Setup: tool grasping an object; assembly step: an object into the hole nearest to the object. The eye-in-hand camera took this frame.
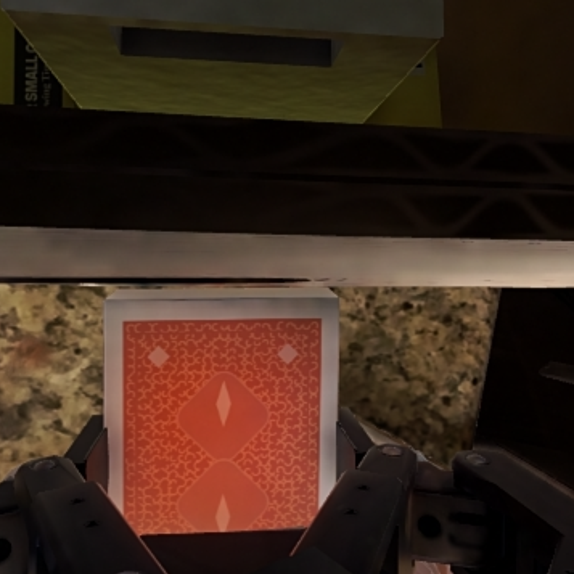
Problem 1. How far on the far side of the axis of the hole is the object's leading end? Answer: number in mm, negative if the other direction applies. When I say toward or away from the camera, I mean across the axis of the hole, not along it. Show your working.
Leading end at (224, 292), hole at (229, 48)
Gap along the axis ≈ 74.1 mm
Pushed straight in, it lands at (228, 50)
Its miss has a component of 2.3 px away from the camera
Scale that way ≈ 1.39 px/mm
Offset = 2.3 / 1.39 = 1.7 mm
Answer: +1.7
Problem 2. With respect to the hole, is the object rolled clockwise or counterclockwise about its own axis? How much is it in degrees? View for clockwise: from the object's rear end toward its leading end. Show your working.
Across its leading end, its midline runs from (109, 294) to (334, 291)
Matched to the hole, that would run from (109, 294) to (333, 291)
So it's rolled about 1° counterclockwise
Answer: 1° counterclockwise
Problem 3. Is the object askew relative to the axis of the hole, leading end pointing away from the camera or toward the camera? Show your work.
If it were straight, the object would be seen about 91° from end-on
It's seen about 100° from end-on
Its rear end leans 100 - 91 = 9° away from the camera, so its leading end points toward the camera
Answer: Toward
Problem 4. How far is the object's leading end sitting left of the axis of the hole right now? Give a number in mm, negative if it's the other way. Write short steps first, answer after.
Leading end at (224, 292), hole at (229, 48)
Gap along the axis ≈ 74.1 mm
Pushed straight in, it lands at (228, 50)
Its miss has a component of 0.5 px left
Scale that way ≈ 3.29 px/mm
Offset = 0.5 / 3.29 = 0.2 mm
Answer: +0.2
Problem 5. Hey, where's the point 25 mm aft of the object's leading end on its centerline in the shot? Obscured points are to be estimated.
(224, 376)
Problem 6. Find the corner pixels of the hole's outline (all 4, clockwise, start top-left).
(107, 24), (345, 40), (331, 67), (120, 55)
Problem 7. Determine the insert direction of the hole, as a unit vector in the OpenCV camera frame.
[0.01, -1.00, 0.09]
